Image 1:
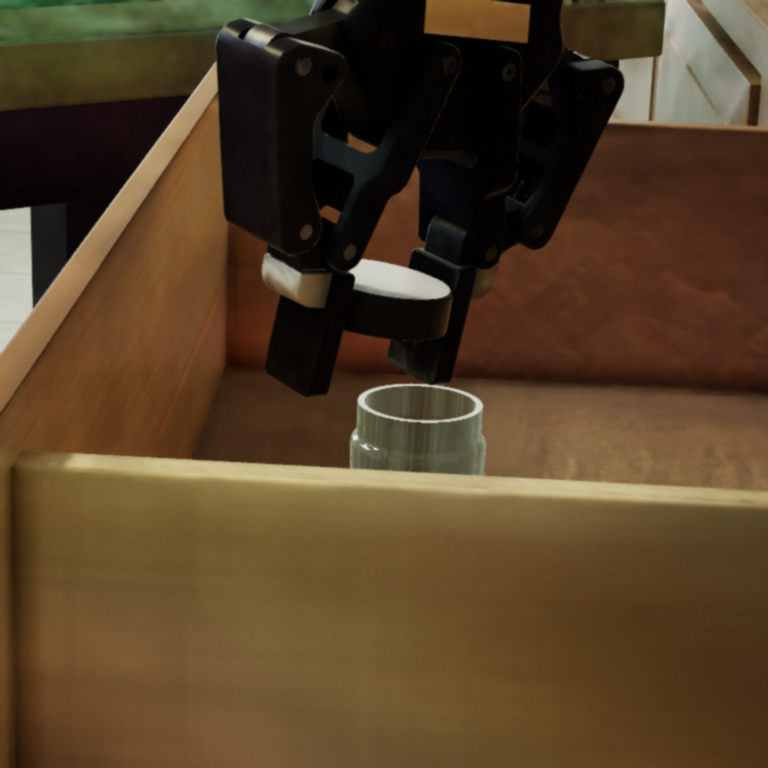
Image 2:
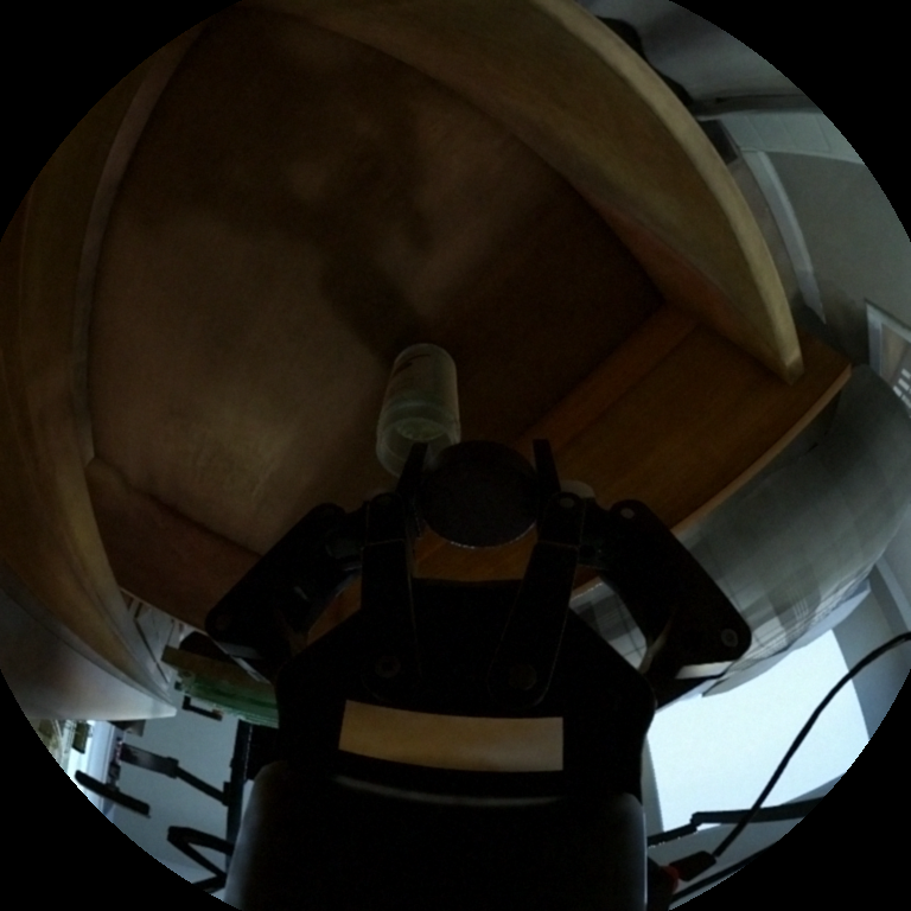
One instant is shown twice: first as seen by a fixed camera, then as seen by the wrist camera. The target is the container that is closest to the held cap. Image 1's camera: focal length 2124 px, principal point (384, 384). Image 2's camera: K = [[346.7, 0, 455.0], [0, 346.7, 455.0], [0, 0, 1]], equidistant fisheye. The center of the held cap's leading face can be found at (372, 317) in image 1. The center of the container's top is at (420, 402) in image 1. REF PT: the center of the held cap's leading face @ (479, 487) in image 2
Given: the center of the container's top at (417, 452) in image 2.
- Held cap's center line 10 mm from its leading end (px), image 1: (378, 284)
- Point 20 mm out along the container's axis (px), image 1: (422, 339)
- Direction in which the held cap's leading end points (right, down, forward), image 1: [-0.18, 0.94, 0.27]
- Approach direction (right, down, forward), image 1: [-0.04, 0.95, 0.30]
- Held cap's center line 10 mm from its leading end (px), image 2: (478, 506)
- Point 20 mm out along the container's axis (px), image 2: (415, 482)
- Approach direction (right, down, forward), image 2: [-0.04, -0.64, 0.77]
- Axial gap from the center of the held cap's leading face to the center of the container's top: 32.7 mm
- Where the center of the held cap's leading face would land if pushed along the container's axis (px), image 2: (473, 436)
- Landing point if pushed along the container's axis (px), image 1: (368, 423)

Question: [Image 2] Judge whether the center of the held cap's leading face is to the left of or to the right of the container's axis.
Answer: Right

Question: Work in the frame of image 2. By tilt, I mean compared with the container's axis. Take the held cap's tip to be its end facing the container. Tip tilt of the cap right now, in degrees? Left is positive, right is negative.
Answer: -7.6°

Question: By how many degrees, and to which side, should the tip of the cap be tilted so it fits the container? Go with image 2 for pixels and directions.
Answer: 7.6° to the left

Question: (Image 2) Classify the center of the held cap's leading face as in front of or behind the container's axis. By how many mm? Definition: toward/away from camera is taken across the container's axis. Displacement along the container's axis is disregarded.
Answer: 8.2 mm in front

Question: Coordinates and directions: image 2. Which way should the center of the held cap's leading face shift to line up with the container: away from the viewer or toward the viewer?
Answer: Away

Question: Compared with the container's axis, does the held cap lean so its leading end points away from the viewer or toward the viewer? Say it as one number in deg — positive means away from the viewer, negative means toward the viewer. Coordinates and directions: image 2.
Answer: +4.1
